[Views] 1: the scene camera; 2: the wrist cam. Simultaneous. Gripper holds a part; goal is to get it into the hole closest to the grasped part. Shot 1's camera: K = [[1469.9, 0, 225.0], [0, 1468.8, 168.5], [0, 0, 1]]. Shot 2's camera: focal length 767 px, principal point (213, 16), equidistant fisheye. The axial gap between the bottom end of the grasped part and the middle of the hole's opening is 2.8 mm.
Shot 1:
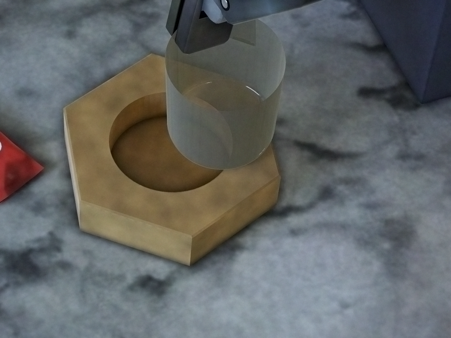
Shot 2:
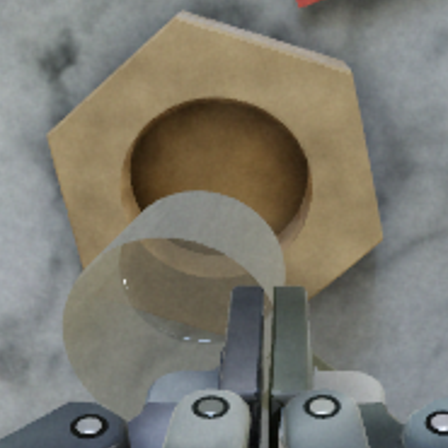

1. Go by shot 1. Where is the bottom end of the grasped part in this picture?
(220, 124)

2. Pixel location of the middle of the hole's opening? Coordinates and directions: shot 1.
(171, 140)

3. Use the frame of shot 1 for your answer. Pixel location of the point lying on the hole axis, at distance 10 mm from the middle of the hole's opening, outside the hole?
(171, 126)

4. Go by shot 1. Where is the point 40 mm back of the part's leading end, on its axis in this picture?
(224, 70)

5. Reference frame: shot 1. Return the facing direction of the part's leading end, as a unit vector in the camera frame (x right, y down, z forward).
[-0.04, 0.49, 0.87]

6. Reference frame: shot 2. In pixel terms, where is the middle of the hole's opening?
(215, 190)

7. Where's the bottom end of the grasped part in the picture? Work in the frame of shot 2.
(201, 268)

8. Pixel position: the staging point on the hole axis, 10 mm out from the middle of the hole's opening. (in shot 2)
(213, 202)

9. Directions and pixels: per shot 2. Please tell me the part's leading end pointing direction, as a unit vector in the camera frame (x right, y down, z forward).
[0.13, 0.00, 0.99]

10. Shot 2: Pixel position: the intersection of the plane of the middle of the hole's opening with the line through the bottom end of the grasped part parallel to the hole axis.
(202, 264)

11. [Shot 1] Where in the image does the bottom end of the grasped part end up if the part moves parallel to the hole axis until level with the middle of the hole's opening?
(220, 129)

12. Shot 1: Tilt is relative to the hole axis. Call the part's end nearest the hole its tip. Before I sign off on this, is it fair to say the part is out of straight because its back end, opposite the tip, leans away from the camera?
No

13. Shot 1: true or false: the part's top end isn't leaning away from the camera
true

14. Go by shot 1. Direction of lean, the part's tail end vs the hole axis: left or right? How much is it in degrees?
Left, 1 deg

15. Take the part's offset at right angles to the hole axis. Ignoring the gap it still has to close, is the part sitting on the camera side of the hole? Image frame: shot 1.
No

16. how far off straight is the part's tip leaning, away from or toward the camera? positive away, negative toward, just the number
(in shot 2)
+3°

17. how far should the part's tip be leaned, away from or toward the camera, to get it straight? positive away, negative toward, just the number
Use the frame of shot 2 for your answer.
-3°
